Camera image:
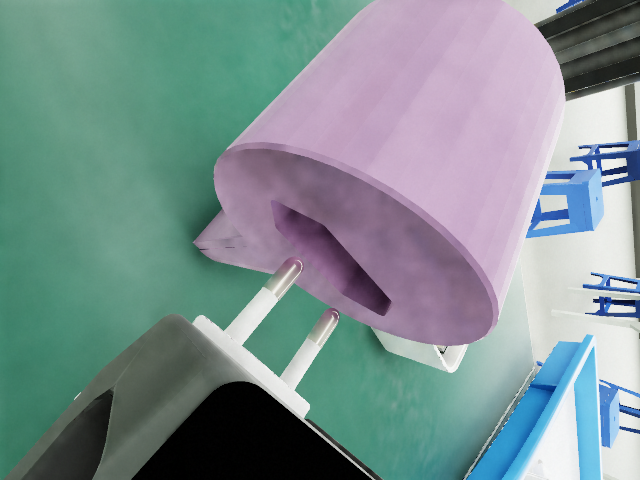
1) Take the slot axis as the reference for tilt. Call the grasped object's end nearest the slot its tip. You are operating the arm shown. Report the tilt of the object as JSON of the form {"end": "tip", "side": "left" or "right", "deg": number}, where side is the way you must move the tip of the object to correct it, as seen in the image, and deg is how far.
{"end": "tip", "side": "left", "deg": 5}

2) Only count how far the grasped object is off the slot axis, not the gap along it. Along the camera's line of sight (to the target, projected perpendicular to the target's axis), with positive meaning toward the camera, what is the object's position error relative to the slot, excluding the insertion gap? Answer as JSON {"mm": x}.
{"mm": -9}
